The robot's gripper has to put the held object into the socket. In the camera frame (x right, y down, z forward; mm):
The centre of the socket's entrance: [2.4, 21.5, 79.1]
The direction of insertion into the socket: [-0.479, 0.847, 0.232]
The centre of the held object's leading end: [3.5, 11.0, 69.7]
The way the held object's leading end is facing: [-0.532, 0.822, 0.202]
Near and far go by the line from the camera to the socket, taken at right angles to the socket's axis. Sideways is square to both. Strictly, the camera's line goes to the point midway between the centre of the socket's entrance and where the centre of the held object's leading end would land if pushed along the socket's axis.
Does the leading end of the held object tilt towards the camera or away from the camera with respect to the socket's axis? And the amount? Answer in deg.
Towards, 2°
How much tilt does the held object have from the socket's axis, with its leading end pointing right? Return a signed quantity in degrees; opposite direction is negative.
-3
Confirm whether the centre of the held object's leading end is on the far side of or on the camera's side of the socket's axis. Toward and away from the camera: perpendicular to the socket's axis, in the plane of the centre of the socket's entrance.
Camera's side
